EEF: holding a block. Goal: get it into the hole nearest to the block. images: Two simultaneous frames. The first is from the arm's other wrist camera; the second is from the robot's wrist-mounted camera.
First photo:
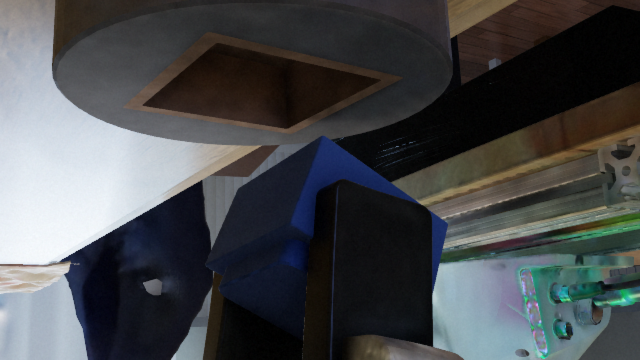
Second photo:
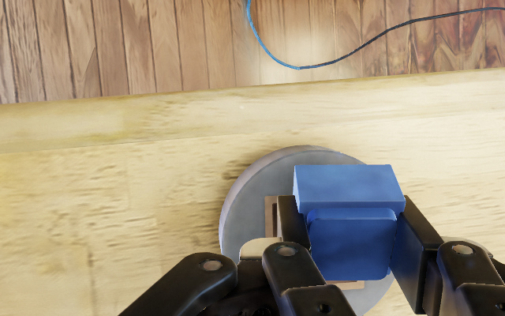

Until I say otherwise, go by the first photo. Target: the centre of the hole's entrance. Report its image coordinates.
(258, 93)

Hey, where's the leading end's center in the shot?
(338, 205)

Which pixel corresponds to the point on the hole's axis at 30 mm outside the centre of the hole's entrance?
(261, 251)

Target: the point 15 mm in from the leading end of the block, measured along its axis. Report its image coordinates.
(317, 268)

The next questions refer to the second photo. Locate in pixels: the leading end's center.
(338, 201)

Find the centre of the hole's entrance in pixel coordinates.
(315, 243)

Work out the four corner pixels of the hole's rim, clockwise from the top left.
(272, 203), (357, 199), (357, 281), (274, 287)

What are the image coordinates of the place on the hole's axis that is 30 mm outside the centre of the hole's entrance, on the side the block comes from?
(337, 269)

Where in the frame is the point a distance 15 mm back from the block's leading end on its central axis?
(345, 231)

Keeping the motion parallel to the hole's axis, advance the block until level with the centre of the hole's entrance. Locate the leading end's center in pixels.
(323, 191)

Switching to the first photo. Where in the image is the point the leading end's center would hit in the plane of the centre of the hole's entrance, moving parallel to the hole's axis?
(334, 114)

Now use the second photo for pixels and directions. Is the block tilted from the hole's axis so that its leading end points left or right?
right

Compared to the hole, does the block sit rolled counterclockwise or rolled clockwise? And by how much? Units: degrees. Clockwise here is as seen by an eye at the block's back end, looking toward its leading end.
0 degrees

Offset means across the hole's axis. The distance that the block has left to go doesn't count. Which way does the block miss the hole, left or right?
right

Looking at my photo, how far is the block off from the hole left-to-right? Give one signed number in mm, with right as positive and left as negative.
+3 mm

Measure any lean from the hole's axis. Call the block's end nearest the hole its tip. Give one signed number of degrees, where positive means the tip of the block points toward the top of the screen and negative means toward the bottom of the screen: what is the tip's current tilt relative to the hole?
27

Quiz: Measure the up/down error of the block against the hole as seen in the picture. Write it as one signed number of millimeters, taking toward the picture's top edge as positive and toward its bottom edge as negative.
+20 mm

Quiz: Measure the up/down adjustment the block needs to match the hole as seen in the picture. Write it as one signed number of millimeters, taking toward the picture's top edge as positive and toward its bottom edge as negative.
-20 mm

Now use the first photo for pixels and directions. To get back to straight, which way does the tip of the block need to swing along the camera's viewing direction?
Toward the camera

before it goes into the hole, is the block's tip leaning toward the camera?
no
